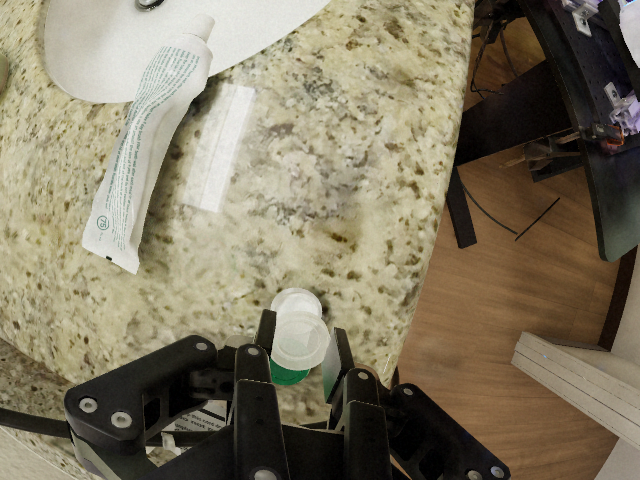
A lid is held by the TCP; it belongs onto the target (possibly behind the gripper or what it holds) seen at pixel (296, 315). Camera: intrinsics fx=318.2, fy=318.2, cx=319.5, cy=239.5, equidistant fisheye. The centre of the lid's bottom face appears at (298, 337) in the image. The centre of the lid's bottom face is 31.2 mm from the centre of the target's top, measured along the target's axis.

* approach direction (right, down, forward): [-0.06, -0.05, 1.00]
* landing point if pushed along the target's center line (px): (299, 319)
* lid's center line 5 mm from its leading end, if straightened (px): (298, 340)
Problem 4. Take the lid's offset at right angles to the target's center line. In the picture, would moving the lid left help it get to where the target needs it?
Yes
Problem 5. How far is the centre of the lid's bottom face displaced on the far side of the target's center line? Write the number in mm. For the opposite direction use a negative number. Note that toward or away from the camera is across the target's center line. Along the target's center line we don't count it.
2.7
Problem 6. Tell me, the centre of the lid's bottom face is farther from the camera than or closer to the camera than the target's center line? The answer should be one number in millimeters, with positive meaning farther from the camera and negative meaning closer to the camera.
2.7
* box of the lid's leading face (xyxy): [268, 310, 328, 361]
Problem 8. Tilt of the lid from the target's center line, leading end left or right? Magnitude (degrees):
1 degree left
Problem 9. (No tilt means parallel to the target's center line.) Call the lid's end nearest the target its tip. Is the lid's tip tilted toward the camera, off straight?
Yes.
